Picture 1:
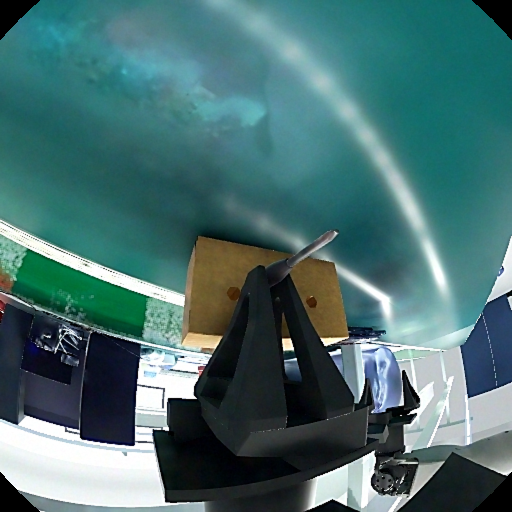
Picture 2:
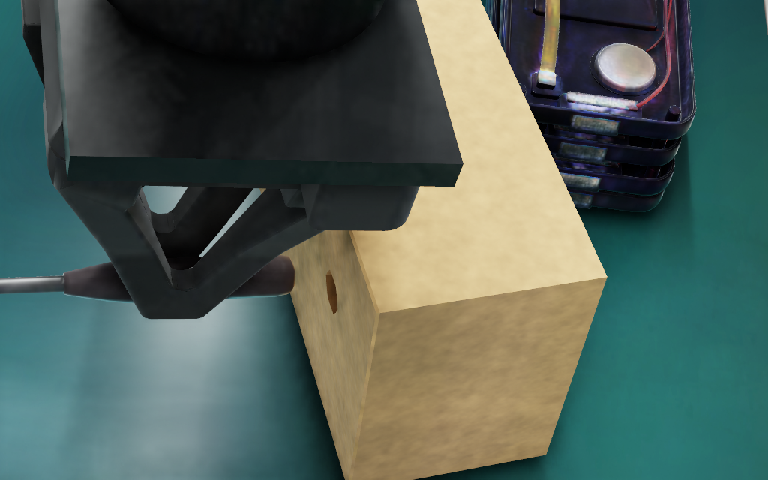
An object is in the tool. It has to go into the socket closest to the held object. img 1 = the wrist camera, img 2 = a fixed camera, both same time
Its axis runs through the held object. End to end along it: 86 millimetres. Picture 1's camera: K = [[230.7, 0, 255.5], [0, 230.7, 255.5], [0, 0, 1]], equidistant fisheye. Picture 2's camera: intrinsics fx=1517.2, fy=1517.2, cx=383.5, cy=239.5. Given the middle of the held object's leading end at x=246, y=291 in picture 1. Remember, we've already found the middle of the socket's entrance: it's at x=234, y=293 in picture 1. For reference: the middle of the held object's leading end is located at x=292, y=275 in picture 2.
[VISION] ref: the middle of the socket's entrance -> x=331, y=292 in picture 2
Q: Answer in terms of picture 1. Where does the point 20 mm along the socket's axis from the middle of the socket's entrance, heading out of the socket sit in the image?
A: x=244, y=281

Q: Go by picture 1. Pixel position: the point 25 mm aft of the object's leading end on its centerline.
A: x=263, y=280

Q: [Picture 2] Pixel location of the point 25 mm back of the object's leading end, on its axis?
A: x=187, y=278

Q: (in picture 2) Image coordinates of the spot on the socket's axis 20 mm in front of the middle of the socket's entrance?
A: x=248, y=304

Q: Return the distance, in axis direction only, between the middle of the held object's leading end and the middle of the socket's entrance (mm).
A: 8.1

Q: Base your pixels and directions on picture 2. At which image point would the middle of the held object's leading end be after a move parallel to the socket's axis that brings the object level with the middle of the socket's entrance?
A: x=325, y=270

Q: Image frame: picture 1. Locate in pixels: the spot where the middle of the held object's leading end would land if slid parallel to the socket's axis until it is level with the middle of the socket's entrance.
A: x=242, y=295

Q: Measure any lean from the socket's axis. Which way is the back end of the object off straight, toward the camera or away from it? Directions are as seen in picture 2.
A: Toward the camera, by 5°.

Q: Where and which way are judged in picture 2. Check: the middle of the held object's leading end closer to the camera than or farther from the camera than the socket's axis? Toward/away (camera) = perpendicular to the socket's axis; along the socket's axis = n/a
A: farther

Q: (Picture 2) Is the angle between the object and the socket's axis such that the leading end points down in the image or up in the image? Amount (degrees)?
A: 6° down

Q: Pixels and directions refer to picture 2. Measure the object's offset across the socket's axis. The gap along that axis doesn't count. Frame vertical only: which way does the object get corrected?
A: Toward the bottom
